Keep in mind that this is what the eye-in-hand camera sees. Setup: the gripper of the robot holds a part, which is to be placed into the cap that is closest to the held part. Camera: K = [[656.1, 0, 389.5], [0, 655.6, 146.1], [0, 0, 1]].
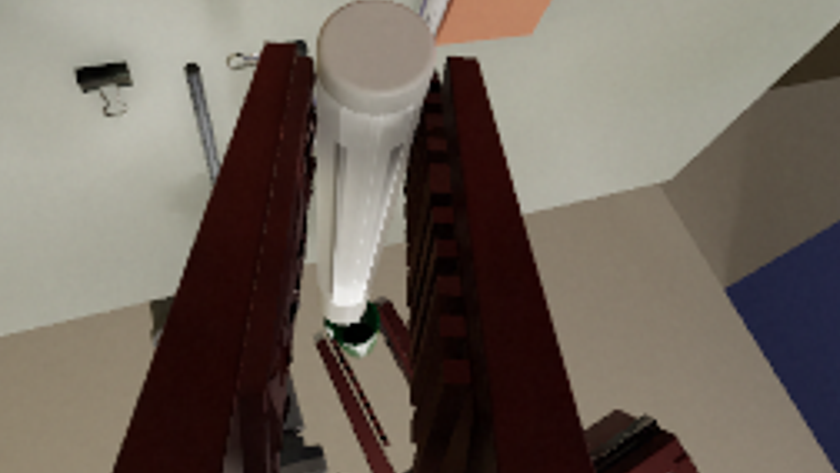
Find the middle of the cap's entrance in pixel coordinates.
[354, 320]

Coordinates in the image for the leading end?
[342, 300]

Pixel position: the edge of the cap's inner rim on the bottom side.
[354, 343]

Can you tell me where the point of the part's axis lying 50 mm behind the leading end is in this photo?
[350, 245]

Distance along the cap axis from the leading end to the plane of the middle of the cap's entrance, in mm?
Can't tell exactly from nearly end-on: probably 15 to 38 mm. A look from the side would help.

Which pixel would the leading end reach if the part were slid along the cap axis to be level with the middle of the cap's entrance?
[347, 319]

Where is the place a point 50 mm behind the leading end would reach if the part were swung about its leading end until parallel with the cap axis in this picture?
[330, 253]

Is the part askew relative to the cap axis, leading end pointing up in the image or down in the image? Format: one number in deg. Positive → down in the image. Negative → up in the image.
2

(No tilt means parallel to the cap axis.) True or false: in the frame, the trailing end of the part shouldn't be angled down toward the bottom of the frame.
False

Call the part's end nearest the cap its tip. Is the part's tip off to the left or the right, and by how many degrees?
The left, 5°

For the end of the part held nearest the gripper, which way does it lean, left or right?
right

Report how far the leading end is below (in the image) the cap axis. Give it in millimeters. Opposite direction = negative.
-0.3
